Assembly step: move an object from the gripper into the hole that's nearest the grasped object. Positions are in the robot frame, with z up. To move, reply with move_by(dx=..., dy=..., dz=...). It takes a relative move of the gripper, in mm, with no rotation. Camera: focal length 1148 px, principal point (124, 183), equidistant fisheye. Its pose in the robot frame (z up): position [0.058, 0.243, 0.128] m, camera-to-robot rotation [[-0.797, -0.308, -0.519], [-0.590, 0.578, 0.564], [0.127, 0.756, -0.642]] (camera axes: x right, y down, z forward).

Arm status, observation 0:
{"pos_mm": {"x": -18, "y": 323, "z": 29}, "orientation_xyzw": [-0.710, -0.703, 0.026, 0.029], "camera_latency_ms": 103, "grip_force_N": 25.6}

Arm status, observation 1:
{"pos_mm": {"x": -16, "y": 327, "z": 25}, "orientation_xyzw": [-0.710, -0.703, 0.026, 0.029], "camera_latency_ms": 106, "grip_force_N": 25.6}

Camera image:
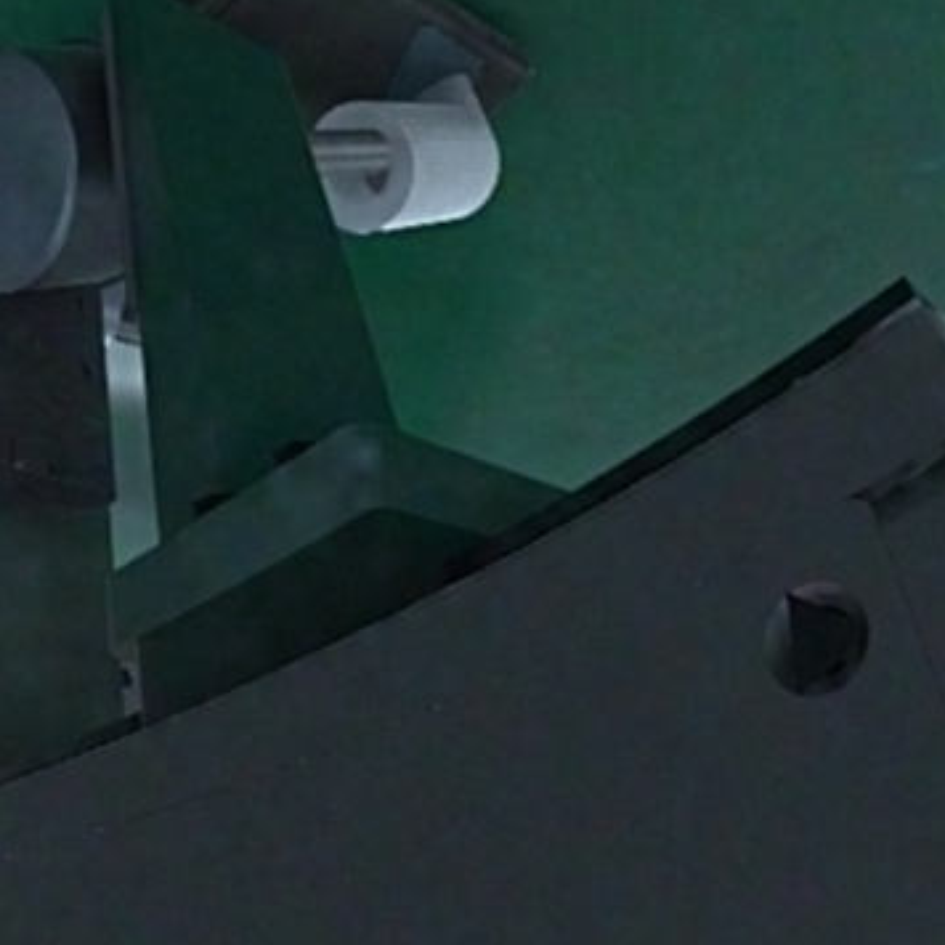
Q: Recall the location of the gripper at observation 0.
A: {"x": -18, "y": 323, "z": 29}

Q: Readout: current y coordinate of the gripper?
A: 327

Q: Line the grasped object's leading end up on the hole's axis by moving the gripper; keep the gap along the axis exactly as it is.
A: move_by(dx=0, dy=4, dz=0)

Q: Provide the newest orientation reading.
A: [-0.710, -0.703, 0.026, 0.029]
